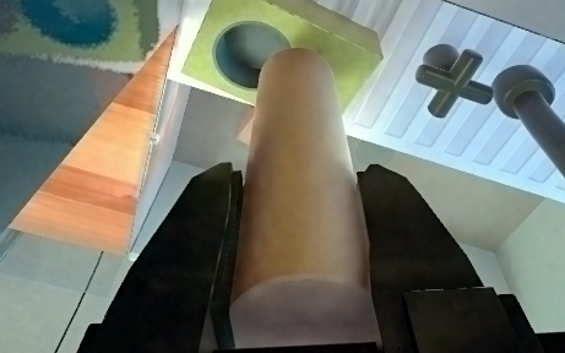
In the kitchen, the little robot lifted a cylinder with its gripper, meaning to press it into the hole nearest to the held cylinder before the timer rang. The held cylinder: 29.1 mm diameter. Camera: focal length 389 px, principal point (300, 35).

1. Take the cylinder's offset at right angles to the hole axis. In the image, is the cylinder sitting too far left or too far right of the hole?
Right
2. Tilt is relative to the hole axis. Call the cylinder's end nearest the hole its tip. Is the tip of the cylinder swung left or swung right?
It's swung left.
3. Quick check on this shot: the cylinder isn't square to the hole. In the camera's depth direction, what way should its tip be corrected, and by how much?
Toward the camera, 5°
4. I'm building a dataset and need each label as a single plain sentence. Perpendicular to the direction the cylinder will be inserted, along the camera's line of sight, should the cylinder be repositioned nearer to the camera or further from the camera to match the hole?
It should be repositioned further from the camera.
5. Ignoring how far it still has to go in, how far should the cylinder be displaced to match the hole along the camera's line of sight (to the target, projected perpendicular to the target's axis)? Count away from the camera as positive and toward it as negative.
+4.5 mm
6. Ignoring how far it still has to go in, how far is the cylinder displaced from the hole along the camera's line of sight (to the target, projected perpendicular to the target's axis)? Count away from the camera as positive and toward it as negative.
-4.5 mm
